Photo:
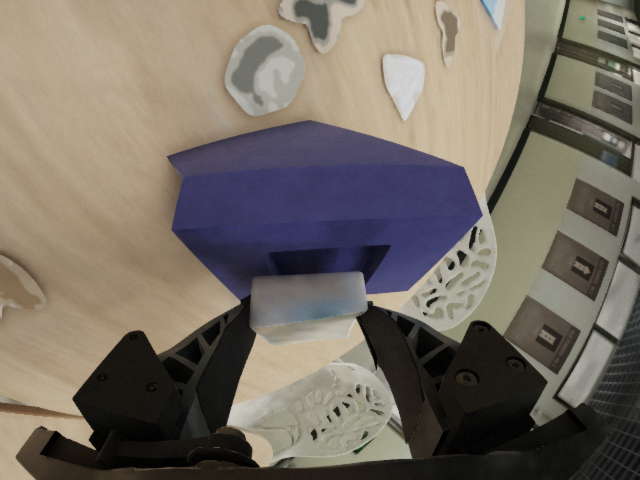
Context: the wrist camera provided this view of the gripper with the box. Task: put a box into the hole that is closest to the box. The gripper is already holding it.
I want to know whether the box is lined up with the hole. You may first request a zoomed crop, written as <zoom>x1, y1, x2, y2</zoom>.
<zoom>200, 140, 460, 400</zoom>
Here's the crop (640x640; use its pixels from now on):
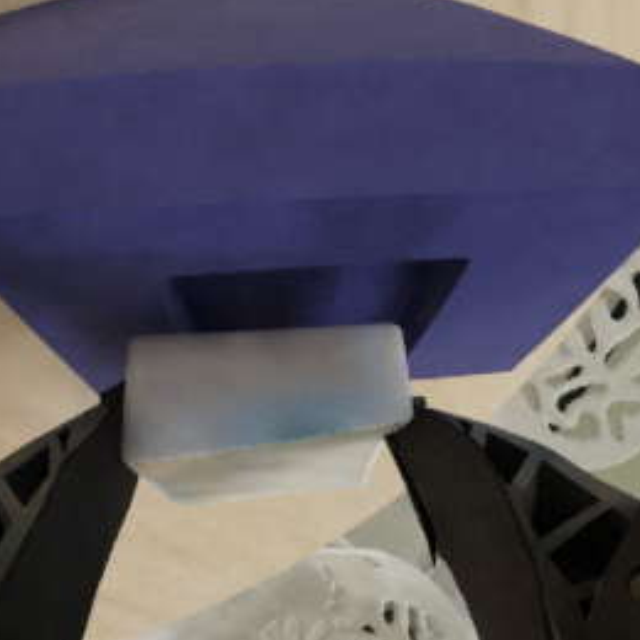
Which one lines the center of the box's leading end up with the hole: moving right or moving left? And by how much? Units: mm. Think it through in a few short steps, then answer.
Leading end at x=267, y=384, hole at x=307, y=331
Gap along the axis ≈ 7.4 mm
Pushed straight in, it lands at x=265, y=352
Its miss has a component of 42.8 px left
Scale that way ≈ 4.63 px/mm
Offset = 42.8 / 4.63 = 9.2 mm
Answer: 9.2 mm right
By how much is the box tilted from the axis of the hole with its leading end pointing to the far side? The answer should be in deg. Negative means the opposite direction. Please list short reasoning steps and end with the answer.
If it were straight, the box would be seen about 75° from end-on
It's seen about 70° from end-on
Its rear end leans 75 - 70 = 5° to the near side, so its leading end points to the far side
Answer: 5
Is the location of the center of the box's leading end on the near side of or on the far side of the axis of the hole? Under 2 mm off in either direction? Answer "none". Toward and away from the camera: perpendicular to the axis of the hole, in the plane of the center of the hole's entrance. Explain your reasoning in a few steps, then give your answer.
Leading end at x=267, y=384, hole at x=307, y=331
Gap along the axis ≈ 7.4 mm
Pushed straight in, it lands at x=265, y=352
Its miss has a component of 19.0 px to the far side
Scale that way ≈ 1.42 px/mm
Offset = 19.0 / 1.42 = 13.4 mm
Answer: far side
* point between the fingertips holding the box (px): x=263, y=399
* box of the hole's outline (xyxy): [149, 257, 472, 378]
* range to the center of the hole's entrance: 14.2 cm
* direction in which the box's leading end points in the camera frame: [-0.05, -0.85, 0.52]
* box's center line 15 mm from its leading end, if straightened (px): x=270, y=450
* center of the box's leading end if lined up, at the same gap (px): x=309, y=365
